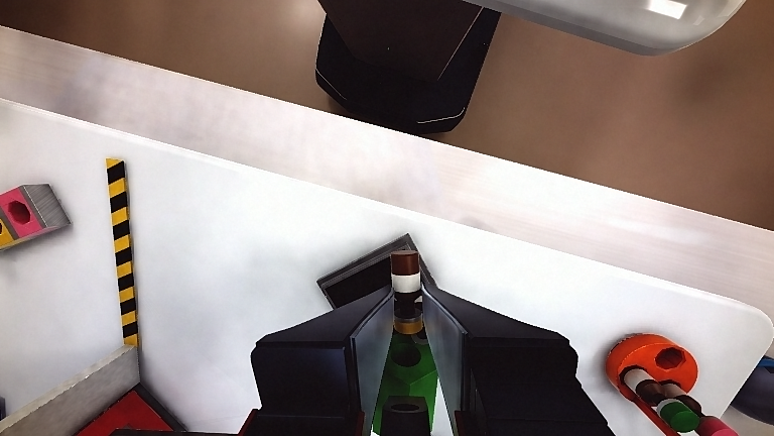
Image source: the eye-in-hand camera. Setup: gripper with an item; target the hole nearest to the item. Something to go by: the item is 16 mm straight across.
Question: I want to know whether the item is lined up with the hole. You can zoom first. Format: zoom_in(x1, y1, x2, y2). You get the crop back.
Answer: zoom_in(320, 200, 530, 410)
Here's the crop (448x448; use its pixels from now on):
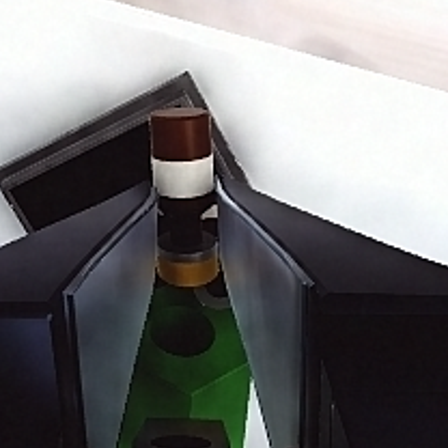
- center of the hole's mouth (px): [181, 329]
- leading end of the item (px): [188, 271]
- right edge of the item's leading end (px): [218, 272]
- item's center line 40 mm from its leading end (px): [179, 121]
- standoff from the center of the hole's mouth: 2.12 cm
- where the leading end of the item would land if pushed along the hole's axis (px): [182, 341]
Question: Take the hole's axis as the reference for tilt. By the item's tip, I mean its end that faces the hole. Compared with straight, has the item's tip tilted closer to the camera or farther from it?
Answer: Closer to the camera.
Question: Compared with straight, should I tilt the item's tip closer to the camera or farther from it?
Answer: Farther from the camera.
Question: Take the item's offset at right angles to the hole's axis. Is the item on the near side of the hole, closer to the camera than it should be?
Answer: Yes
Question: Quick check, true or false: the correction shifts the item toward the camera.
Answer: False
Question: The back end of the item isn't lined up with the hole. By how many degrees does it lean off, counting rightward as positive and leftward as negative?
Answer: -8°
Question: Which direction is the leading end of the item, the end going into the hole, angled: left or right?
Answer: right
